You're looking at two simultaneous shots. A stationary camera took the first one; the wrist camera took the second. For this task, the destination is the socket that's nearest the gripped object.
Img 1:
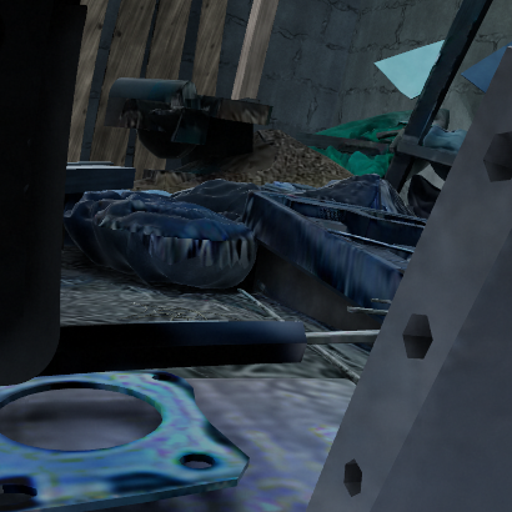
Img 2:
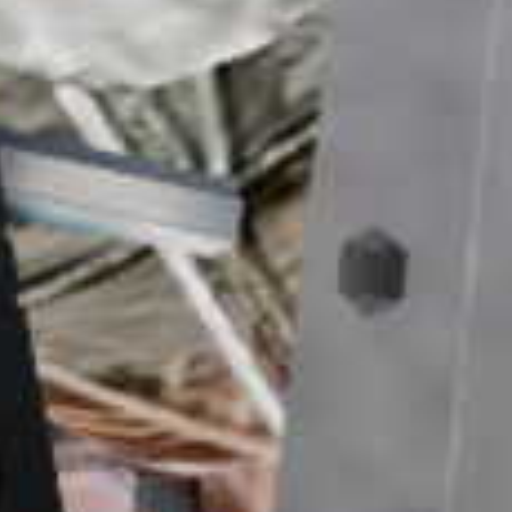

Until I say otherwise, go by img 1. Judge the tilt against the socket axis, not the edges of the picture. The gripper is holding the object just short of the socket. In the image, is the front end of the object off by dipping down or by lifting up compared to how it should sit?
up
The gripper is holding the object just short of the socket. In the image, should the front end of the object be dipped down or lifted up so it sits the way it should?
down
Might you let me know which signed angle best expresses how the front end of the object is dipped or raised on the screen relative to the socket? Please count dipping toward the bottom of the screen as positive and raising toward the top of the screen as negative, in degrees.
-3°
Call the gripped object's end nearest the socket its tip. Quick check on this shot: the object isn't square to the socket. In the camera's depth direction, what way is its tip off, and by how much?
Away from the camera, 3°
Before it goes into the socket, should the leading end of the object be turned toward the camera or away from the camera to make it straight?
toward
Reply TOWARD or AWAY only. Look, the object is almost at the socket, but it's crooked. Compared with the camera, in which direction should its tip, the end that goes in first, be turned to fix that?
TOWARD
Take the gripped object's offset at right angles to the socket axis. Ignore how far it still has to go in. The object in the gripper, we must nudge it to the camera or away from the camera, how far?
To the camera, 0.9 mm.
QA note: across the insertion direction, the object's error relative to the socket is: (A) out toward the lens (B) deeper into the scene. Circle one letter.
B
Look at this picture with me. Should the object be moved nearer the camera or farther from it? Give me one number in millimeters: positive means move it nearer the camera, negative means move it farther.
+0.9 mm
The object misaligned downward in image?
Yes
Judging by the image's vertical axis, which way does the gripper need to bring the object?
Up
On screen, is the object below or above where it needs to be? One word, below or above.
below
